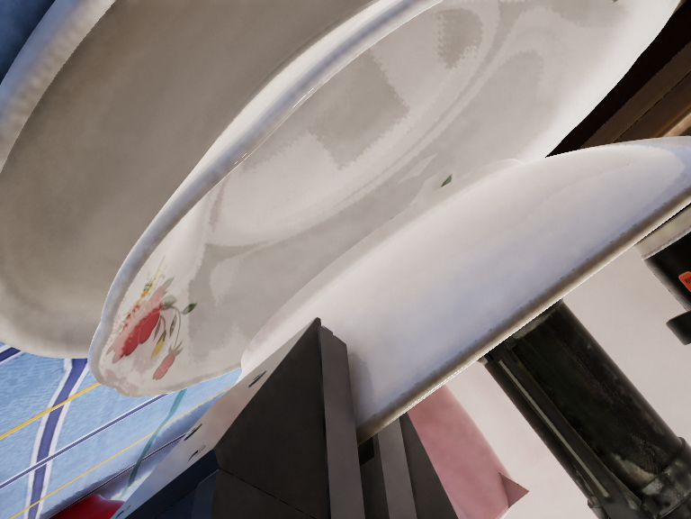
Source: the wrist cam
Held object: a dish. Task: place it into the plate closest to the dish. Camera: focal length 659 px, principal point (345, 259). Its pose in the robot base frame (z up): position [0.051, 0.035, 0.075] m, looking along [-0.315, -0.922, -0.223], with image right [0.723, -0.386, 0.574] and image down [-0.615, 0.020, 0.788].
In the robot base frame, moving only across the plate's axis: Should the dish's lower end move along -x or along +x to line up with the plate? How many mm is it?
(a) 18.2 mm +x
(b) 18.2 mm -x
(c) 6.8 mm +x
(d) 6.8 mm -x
a
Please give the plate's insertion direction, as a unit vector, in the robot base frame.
[0.00, 0.00, -1.00]
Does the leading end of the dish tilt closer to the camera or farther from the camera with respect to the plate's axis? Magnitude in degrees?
0°
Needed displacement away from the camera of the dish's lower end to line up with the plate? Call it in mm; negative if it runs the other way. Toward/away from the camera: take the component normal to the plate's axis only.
-7.5
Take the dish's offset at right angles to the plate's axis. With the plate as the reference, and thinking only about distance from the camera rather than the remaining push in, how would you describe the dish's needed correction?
Closer to the camera
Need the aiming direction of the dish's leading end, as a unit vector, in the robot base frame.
[0.00, 0.00, -1.00]
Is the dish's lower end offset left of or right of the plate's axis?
Left
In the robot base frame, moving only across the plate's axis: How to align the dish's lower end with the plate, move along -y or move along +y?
+y
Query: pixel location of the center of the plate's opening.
(408, 202)
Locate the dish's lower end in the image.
(383, 271)
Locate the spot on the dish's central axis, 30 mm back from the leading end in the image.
(448, 358)
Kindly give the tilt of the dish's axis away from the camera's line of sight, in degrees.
80°
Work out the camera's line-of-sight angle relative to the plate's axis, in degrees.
76°
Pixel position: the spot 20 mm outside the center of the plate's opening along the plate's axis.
(453, 260)
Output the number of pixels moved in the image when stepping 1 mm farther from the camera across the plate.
0.9
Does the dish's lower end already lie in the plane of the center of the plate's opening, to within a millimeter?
No
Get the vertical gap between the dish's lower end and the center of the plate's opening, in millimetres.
9.6 mm
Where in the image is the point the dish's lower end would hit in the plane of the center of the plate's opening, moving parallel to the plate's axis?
(364, 244)
